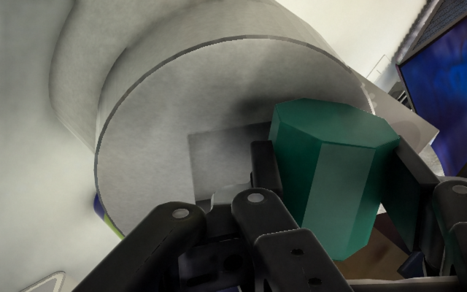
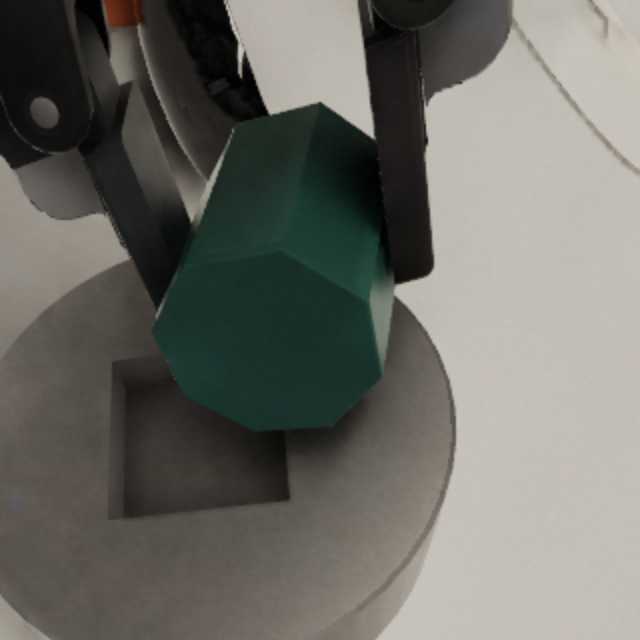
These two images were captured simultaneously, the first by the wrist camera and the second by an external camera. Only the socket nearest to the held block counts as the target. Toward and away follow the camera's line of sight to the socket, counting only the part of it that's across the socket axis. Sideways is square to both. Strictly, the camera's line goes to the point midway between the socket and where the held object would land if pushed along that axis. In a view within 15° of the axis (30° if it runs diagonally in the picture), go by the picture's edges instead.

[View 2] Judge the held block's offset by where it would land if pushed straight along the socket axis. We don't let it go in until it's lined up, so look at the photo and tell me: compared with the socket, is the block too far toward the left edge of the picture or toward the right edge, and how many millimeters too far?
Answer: Toward the right edge, 27 mm

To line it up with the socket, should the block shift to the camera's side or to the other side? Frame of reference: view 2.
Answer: the camera's side

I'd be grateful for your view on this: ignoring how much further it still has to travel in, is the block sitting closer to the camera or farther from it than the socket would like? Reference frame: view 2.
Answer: farther

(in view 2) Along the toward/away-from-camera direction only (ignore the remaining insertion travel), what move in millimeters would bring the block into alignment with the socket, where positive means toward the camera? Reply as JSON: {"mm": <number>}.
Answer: {"mm": 6}

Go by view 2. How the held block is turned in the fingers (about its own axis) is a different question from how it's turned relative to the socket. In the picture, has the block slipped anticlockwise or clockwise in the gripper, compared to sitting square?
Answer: clockwise

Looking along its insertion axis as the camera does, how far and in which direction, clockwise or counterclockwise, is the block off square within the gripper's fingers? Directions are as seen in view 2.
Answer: It's 11° clockwise off square in the fingers.

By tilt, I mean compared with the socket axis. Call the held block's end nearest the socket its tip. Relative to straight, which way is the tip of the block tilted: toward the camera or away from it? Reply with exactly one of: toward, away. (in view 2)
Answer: toward

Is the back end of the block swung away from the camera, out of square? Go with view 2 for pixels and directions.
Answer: Yes

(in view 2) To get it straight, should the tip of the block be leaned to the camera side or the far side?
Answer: Lean it 12° to the far side.

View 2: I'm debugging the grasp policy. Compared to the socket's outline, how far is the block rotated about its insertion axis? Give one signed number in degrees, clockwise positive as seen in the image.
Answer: 13°

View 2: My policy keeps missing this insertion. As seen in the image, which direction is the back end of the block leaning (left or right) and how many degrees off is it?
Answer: Left, 8 degrees

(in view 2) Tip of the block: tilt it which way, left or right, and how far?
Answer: 8° to the left

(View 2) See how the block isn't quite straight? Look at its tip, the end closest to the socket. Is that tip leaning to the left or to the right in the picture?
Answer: Right
